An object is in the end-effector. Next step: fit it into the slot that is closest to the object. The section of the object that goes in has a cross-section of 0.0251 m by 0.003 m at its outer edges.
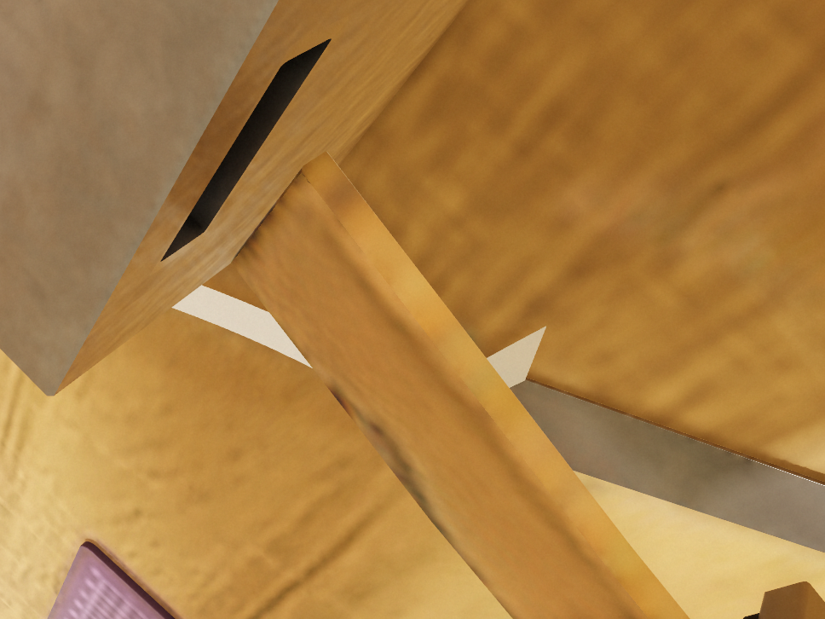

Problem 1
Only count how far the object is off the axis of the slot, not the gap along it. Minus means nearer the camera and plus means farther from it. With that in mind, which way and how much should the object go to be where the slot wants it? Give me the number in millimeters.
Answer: -3.8 mm

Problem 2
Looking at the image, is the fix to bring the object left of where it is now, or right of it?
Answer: The fix is to bring it right.

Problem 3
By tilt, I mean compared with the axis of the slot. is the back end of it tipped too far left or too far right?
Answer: left

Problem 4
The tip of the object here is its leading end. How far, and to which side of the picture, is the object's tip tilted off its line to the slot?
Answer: 6° to the right
